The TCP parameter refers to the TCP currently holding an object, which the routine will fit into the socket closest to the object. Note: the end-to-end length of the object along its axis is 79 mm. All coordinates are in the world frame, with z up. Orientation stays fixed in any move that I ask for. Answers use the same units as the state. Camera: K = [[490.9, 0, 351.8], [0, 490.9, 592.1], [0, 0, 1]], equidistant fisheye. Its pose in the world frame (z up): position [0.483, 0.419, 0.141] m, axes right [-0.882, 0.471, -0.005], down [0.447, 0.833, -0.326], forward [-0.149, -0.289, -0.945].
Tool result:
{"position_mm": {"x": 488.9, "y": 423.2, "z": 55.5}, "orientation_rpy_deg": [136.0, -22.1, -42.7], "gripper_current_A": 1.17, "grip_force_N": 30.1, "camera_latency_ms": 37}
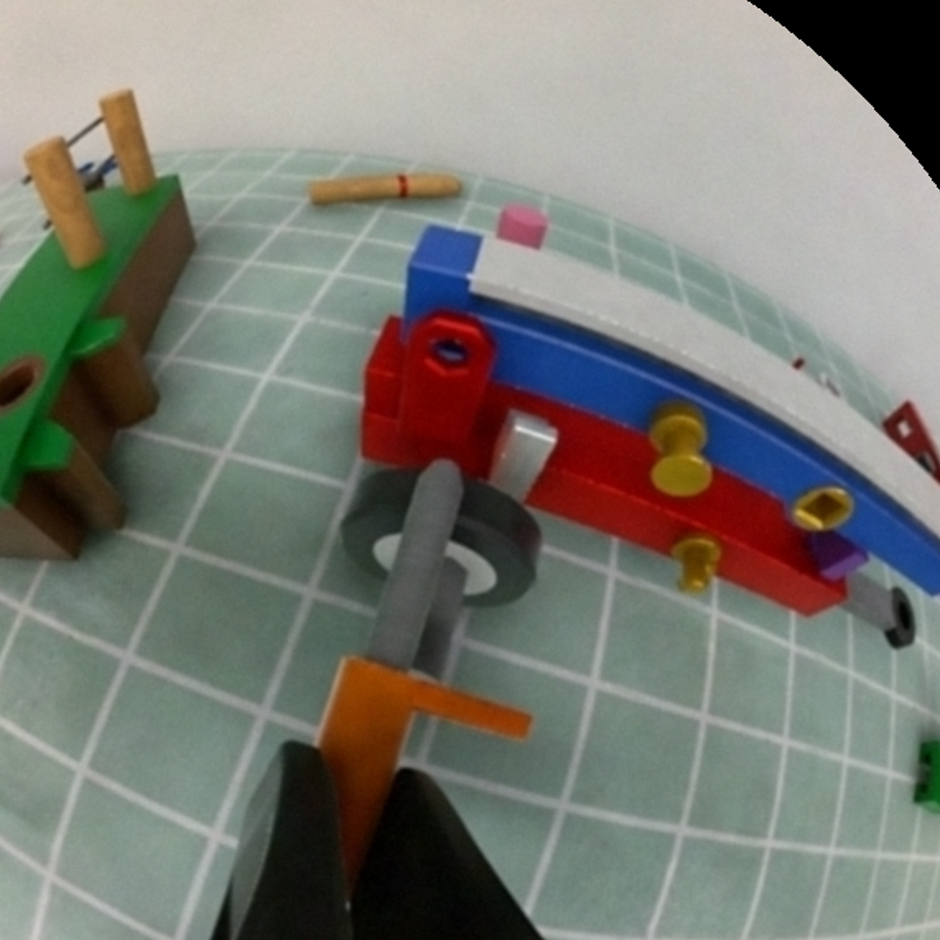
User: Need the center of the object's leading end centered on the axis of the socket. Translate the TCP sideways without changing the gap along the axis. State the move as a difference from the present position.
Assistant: {"x": 3.8, "y": -3.9, "z": -1.7}
